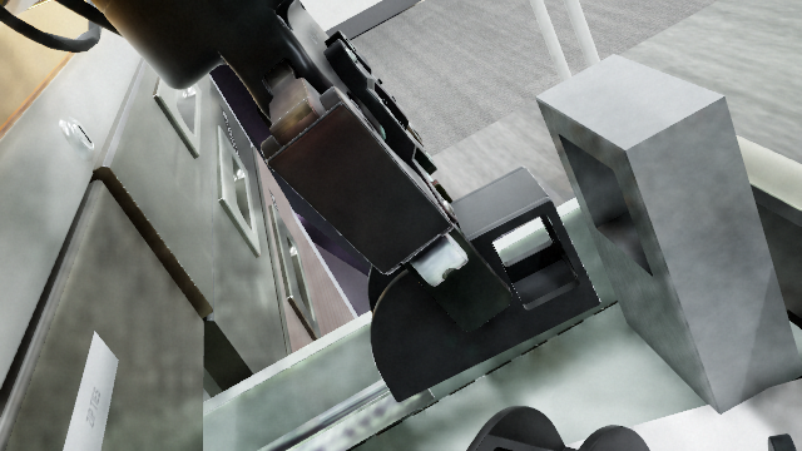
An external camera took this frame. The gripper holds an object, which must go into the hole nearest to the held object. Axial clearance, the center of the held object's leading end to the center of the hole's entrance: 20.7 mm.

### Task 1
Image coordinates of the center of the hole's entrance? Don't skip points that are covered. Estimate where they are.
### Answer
[603, 202]
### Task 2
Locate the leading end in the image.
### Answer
[561, 230]
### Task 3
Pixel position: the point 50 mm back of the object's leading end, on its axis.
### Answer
[442, 290]
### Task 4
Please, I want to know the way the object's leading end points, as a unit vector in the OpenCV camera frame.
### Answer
[0.88, -0.46, -0.11]
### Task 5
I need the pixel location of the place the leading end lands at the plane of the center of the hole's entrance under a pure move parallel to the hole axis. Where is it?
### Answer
[609, 204]
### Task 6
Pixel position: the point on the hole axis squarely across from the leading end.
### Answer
[556, 228]
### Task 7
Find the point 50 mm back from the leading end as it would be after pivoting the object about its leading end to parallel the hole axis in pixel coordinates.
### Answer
[444, 295]
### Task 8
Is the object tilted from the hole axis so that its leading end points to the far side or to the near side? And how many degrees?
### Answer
Near side, 7°
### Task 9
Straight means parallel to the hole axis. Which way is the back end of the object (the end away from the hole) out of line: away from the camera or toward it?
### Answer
Away from the camera
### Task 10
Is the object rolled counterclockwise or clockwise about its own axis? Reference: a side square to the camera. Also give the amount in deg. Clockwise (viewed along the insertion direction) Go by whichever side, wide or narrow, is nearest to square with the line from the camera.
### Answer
Clockwise, 25°
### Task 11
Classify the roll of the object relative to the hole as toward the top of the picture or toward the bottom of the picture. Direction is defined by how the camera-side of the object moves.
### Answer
Up
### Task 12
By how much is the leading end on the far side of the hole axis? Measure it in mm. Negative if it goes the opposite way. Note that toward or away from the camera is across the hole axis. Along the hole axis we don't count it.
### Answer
-6.1
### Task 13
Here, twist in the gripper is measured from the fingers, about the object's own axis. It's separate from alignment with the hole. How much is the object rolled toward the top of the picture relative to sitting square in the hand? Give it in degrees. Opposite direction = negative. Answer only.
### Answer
1
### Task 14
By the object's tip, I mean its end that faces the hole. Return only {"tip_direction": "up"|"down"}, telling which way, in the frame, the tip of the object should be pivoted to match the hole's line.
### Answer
{"tip_direction": "up"}
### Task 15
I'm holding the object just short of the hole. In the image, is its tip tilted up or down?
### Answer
Down
